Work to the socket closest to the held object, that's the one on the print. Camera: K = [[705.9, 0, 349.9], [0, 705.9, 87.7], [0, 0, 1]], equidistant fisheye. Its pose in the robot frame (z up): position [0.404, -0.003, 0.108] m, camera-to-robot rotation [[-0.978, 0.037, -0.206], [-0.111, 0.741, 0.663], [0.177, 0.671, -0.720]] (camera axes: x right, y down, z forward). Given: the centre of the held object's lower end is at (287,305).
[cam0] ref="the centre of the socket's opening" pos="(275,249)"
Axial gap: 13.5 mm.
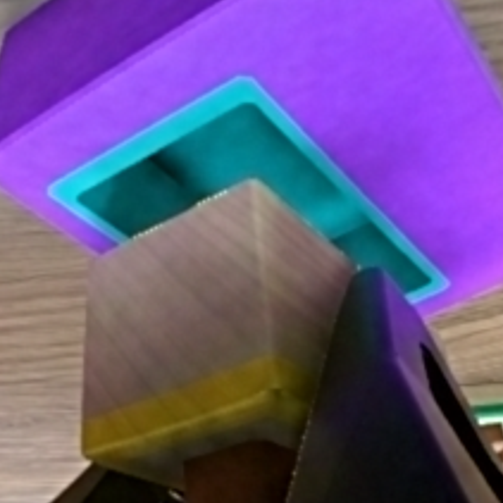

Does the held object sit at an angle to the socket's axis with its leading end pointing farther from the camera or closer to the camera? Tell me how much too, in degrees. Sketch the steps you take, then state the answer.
Leading end at (287,305)
20 mm back along its center line: (302,413)
If it were straight, that would be at (303,413)
The difference has a component of 0.8 px closer to the camera
At about 2.24 px/mm, that's 0.8 / 2.24 = 0.4 mm
Its tail end leans asin(0.4 / 20) = 1° that way, so its leading end points farther from the camera
Answer: Farther, 1°
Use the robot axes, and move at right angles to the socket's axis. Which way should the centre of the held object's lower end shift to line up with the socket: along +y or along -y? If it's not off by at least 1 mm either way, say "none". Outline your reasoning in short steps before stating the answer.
Move right ≈ -0.7 mm, along [-0.99, -0.11, 0.00]
Move farther from the camera ≈ 2.3 mm, along [-0.11, 0.99, 0.00]
y: -0.7 × -0.11 + 2.3 × 0.99 = 2.4 mm
Answer: +y
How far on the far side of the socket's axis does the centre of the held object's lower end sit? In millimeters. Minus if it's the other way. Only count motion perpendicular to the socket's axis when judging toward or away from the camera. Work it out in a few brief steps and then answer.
Leading end at (287,305), socket at (275,249)
Gap along the axis ≈ 13.5 mm
Pushed straight in, it lands at (277,241)
Its miss has a component of 7.2 px closer to the camera
Scale that way ≈ 3.1 px/mm
Offset = 7.2 / 3.1 = 2.3 mm
Answer: -2.3
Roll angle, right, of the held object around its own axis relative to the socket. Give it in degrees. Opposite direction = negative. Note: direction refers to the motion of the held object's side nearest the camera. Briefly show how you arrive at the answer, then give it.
Across its leading end, its midline runs from (214,336) to (367,270)
Matched to the socket, that would run from (213,335) to (368,270)
So it's rolled about 1° left
Answer: -1
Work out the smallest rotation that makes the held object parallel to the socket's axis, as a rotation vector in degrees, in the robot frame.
[-1, -1, 0]
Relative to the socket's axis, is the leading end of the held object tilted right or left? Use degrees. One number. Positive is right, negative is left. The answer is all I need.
+1
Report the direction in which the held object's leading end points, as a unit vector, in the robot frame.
[-0.01, 0.02, -1.00]
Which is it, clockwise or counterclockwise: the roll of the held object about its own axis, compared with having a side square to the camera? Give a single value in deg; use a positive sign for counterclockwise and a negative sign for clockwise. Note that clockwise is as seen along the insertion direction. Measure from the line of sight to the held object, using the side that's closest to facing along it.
+30
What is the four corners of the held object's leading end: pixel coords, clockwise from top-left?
(84,257), (253,169), (443,333), (308,387)
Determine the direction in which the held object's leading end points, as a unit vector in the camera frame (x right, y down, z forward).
[-0.17, -0.66, 0.73]
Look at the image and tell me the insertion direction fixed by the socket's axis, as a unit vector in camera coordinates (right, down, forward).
[-0.18, -0.67, 0.72]
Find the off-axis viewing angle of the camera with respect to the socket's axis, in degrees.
56°
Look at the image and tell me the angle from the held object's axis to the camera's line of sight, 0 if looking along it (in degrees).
59°
